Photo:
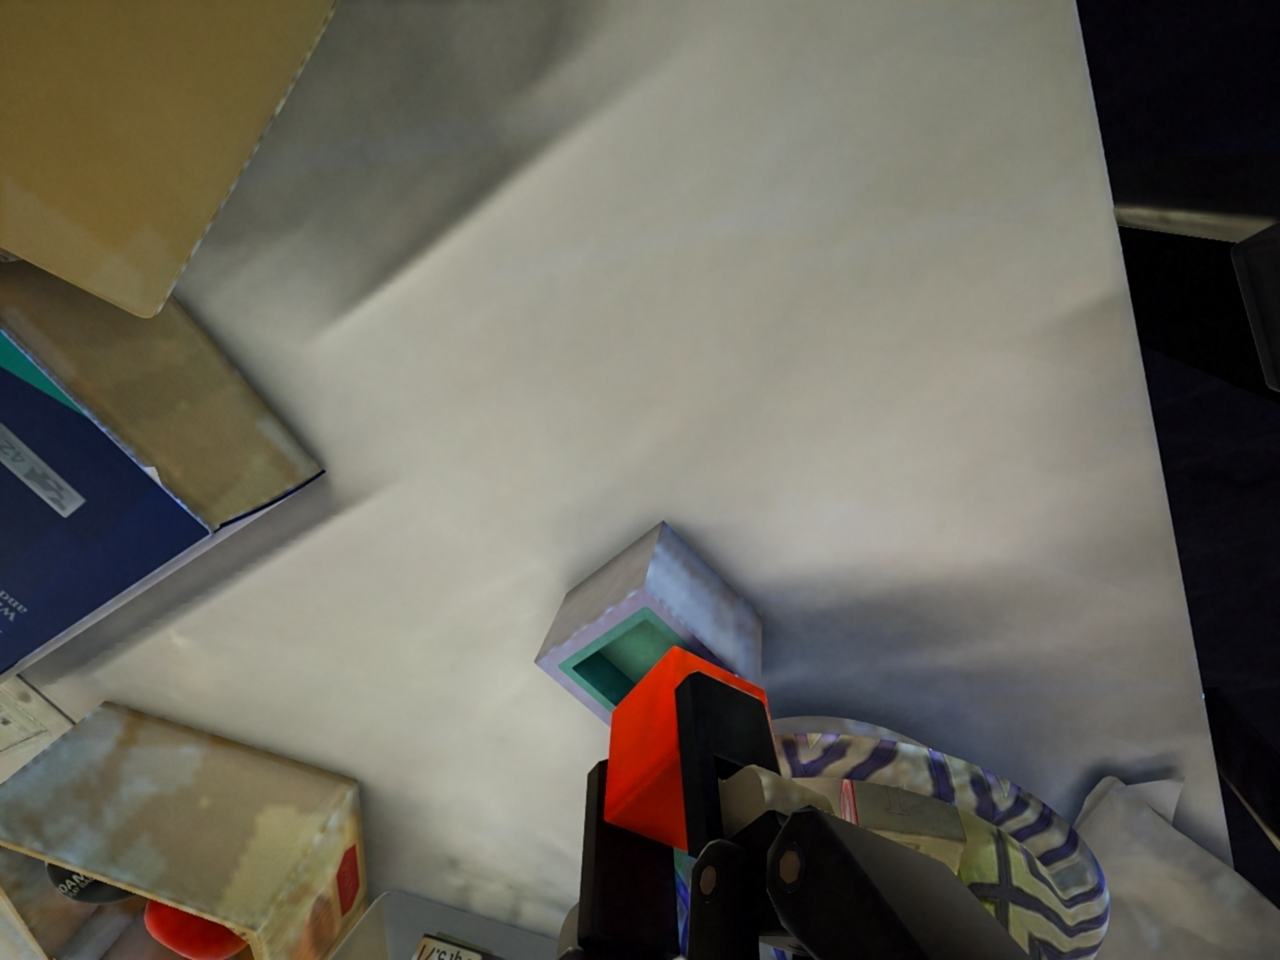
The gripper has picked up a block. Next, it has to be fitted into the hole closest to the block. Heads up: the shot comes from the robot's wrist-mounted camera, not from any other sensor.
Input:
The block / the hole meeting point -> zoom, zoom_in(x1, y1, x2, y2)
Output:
zoom_in(490, 430, 970, 910)
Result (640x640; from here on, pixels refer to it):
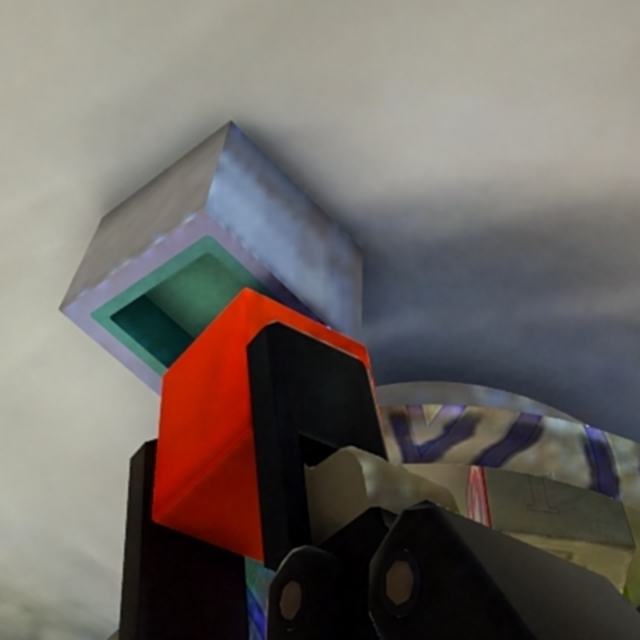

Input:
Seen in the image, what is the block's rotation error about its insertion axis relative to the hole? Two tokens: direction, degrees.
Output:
anticlockwise 12

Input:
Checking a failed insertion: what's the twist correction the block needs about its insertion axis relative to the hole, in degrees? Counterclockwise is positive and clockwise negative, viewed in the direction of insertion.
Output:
-12°
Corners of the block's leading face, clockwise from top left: [245, 284], [367, 344], [278, 426], [160, 374]
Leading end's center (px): [262, 360]
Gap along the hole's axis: 6.3 mm
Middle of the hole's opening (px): [206, 330]
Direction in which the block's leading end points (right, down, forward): [0.01, -0.49, 0.87]

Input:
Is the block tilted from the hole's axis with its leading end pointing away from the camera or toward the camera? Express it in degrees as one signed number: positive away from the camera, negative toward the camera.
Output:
-1
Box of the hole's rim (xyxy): [108, 250, 310, 401]

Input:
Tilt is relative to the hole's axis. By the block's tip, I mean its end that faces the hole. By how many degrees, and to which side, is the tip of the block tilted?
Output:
10° to the left

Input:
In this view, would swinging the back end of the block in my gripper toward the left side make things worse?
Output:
No

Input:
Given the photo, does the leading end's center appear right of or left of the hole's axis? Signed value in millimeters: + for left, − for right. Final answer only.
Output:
-12.3

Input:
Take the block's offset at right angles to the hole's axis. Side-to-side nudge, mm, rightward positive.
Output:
-12.3 mm

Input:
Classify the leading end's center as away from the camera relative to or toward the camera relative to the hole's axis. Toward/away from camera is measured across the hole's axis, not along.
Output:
Toward

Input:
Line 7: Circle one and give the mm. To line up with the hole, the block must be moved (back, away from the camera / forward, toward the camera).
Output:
Back, away from the camera, 2.3 mm
